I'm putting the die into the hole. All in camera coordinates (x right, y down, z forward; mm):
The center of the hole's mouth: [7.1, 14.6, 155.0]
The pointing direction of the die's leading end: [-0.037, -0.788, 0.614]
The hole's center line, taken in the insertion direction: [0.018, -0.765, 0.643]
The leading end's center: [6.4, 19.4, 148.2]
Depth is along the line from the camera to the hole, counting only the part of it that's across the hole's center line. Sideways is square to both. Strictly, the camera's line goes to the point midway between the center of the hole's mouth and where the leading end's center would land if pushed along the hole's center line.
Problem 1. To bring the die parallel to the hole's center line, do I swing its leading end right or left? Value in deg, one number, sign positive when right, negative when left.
3
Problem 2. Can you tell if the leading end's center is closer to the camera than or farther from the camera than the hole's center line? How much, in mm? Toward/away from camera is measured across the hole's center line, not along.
2.1 mm closer
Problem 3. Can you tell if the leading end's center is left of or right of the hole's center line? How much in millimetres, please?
0.5 mm left
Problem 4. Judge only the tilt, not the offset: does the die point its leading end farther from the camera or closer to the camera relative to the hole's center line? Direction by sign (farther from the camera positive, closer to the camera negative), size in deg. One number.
-2
